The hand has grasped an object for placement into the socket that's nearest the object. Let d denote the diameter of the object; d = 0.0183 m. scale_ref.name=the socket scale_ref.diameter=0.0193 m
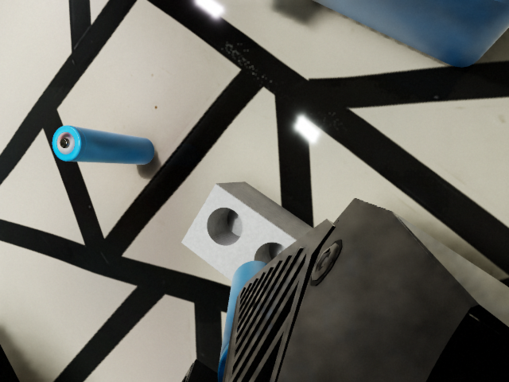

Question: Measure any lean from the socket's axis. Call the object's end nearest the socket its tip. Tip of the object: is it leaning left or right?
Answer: Left.
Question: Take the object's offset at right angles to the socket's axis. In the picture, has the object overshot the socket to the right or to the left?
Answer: It has overshot to the right.
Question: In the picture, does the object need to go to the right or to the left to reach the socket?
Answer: It needs to go to the left.
